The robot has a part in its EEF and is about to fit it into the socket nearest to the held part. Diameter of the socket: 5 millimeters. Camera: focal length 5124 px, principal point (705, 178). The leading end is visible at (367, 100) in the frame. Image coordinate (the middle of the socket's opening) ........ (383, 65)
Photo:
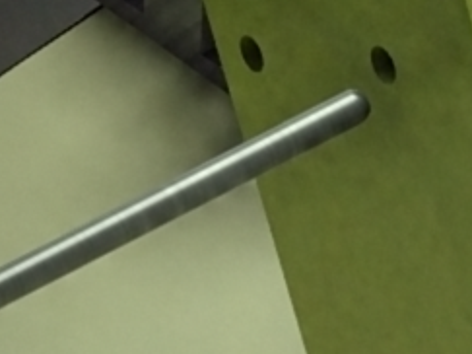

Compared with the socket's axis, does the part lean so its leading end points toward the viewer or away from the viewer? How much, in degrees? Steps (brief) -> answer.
If it were straight, the part would be seen about 60° from end-on
It's seen about 70° from end-on
Its back end leans 70 - 60 = 10° away from the viewer, so its leading end points toward the viewer
Answer: Toward, 10°
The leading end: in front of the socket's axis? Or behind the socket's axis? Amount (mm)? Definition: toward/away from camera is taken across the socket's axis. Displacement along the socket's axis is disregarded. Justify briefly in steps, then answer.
Leading end at (367, 100), socket at (383, 65)
Gap along the axis ≈ 2.7 mm
Pushed straight in, it lands at (385, 92)
Its miss has a component of 8.8 px away from the viewer
Scale that way ≈ 4.13 px/mm
Offset = 8.8 / 4.13 = 2.1 mm
Answer: Behind, 2.1 mm
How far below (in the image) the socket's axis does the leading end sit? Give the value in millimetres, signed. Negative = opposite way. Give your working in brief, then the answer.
Leading end at (367, 100), socket at (383, 65)
Gap along the axis ≈ 2.7 mm
Pushed straight in, it lands at (385, 92)
Its miss has a component of 25.9 px toward the bottom of the picture
Scale that way ≈ 8.28 px/mm
Offset = 25.9 / 8.28 = 3.1 mm
Answer: +3.1
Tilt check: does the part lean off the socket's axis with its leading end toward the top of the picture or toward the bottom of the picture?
Up
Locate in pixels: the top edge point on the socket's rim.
(374, 46)
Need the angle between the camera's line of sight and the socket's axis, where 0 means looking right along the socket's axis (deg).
60°
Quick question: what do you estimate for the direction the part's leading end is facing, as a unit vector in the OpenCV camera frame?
[0.81, -0.43, 0.40]
